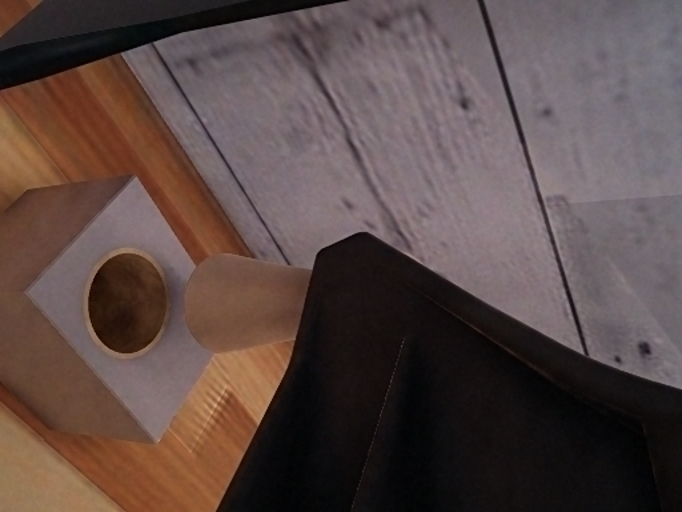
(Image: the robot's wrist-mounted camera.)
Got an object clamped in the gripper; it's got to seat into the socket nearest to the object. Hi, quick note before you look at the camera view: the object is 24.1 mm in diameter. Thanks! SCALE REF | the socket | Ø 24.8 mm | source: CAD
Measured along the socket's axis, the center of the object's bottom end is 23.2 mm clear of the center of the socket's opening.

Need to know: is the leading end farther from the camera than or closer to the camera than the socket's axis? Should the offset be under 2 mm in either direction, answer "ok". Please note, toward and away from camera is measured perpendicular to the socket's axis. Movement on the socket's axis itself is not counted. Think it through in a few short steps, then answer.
Leading end at (223, 303), socket at (129, 303)
Gap along the axis ≈ 23.2 mm
Pushed straight in, it lands at (155, 303)
Its miss has a component of 25.4 px farther from the camera
Scale that way ≈ 3.02 px/mm
Offset = 25.4 / 3.02 = 8.4 mm
Final answer: Farther

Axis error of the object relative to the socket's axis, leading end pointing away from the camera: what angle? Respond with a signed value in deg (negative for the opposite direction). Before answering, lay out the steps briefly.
If it were straight, the object would be seen about 49° from end-on
It's seen about 39° from end-on
Its back end leans 49 - 39 = 10° closer to the camera, so its leading end points farther from the camera
Final answer: 10

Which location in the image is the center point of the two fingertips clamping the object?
(375, 267)

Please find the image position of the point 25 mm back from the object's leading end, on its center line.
(296, 302)

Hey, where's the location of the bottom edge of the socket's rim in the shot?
(128, 353)

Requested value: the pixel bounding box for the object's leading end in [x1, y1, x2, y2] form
[181, 253, 261, 354]

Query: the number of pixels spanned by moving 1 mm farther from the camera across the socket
3.1
